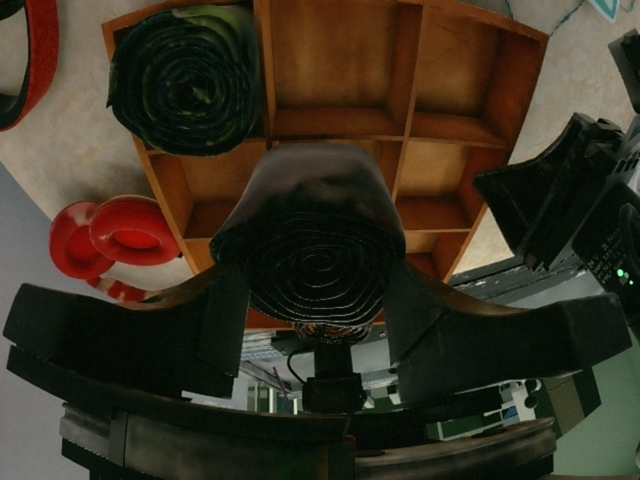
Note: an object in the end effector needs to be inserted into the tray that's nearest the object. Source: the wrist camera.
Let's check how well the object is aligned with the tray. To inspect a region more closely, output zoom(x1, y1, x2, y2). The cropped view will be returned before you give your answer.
zoom(170, 110, 440, 380)
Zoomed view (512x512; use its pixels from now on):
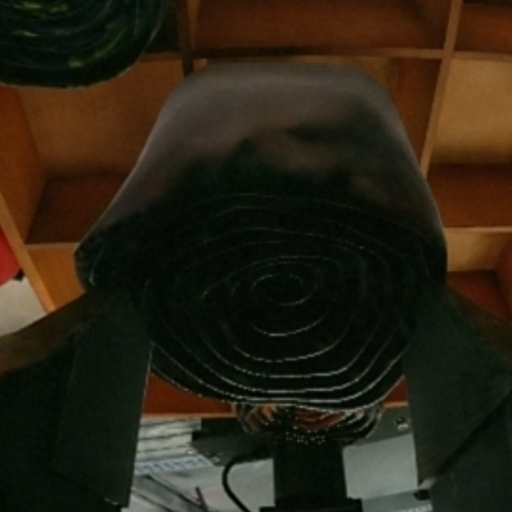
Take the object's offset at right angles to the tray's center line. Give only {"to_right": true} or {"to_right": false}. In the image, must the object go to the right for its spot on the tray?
{"to_right": true}
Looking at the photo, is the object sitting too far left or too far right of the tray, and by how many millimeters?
Too far left, 13.8 mm
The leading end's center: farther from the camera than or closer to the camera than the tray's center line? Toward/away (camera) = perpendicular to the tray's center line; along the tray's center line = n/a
closer
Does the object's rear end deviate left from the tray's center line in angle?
yes
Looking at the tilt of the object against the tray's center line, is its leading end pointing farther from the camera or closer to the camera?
farther
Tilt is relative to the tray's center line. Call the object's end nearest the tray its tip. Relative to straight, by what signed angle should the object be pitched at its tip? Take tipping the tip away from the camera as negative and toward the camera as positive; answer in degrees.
+8°
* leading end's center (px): [278, 171]
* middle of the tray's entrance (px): [315, 155]
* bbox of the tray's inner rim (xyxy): [192, 57, 442, 237]
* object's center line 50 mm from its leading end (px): [275, 269]
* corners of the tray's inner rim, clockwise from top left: [192, 59], [442, 57], [406, 229], [213, 237]
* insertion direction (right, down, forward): [-0.06, -0.74, 0.67]
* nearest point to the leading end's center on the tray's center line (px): [318, 172]
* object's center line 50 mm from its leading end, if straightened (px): [287, 285]
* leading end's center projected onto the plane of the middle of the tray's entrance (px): [276, 154]
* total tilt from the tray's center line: 8°
